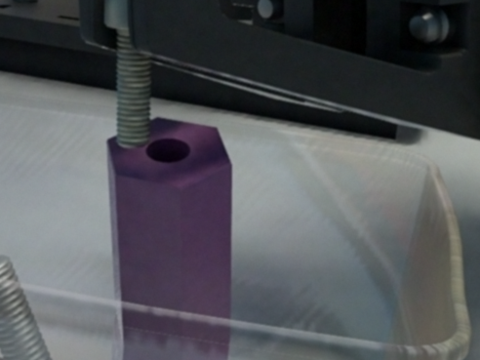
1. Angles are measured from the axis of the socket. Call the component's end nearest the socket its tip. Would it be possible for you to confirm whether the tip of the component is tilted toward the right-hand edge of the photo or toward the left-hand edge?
It is tilted toward the left-hand edge.

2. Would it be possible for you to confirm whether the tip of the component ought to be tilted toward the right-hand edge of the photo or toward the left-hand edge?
It ought to be tilted toward the right-hand edge.

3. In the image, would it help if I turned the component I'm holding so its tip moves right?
Yes

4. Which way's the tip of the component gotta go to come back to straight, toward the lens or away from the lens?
Away

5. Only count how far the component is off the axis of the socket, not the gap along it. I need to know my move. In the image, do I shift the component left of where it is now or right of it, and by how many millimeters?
Right of it, 6 mm

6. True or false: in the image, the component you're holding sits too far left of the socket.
True

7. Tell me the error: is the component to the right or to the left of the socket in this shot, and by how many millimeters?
To the left, 6 millimeters

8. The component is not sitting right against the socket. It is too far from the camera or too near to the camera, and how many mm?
Too near to the camera, by 6 mm.

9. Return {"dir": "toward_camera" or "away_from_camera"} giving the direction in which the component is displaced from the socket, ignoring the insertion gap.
{"dir": "toward_camera"}

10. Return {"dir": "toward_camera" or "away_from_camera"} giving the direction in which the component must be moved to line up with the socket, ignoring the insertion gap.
{"dir": "away_from_camera"}
